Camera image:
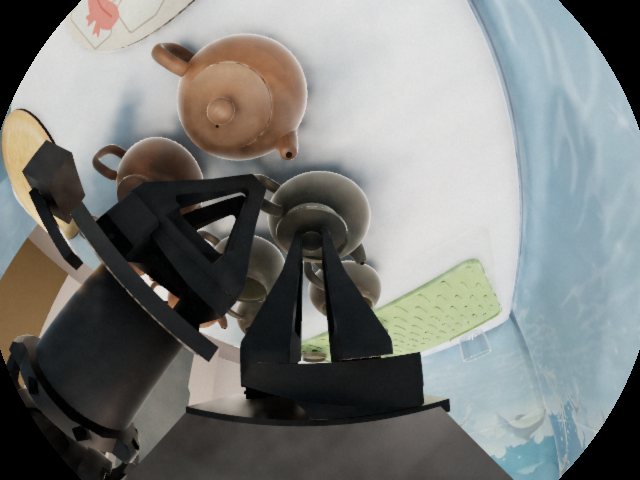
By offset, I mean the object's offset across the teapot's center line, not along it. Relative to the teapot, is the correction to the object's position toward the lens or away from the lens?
Away from the lens

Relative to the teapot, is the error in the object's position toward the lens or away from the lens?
Toward the lens

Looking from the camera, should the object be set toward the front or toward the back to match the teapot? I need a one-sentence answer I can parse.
It should be set toward the back.

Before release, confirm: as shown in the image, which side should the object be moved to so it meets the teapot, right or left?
Right

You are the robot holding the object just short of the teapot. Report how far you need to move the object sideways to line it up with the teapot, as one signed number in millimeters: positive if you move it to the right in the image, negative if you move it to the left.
+5 mm

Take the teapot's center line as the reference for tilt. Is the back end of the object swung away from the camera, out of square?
Yes

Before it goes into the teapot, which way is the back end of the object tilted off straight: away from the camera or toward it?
The back end is tilted 5° away from the camera.
